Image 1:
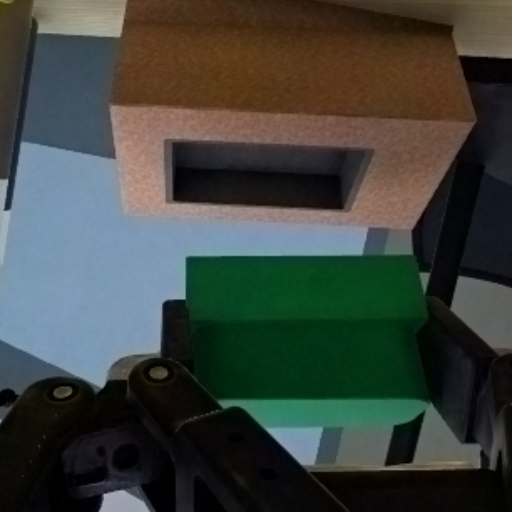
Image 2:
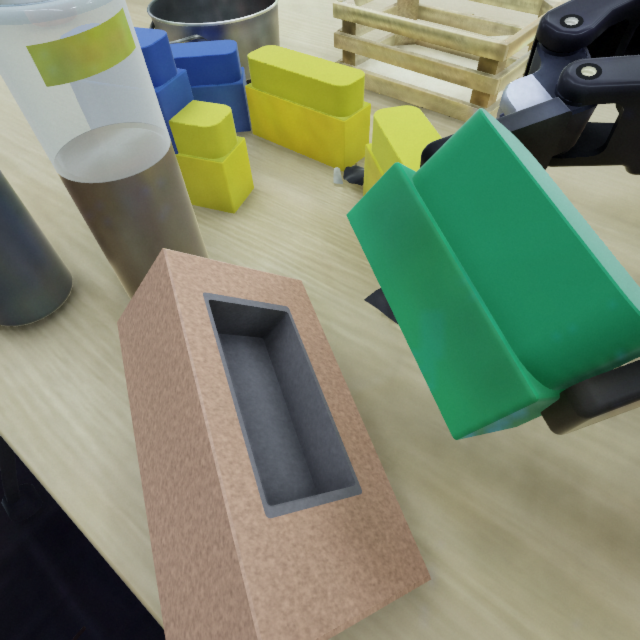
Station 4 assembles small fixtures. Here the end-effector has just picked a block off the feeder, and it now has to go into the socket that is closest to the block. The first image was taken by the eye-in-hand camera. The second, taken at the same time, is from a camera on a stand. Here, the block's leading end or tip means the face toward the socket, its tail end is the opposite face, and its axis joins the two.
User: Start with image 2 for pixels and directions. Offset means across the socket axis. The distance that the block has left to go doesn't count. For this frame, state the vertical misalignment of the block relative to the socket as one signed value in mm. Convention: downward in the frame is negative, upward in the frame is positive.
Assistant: -11.3 mm
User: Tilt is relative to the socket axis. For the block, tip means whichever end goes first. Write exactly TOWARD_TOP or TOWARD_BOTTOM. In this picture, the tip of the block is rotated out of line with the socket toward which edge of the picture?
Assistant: TOWARD_TOP
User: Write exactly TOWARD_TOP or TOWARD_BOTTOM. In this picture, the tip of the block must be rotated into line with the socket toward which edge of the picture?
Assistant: TOWARD_BOTTOM
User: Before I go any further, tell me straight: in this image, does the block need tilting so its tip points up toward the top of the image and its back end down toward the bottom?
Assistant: No
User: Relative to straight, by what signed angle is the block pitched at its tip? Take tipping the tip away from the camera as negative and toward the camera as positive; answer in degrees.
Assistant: -3°
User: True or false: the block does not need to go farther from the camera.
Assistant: True
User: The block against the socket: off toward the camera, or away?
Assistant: away
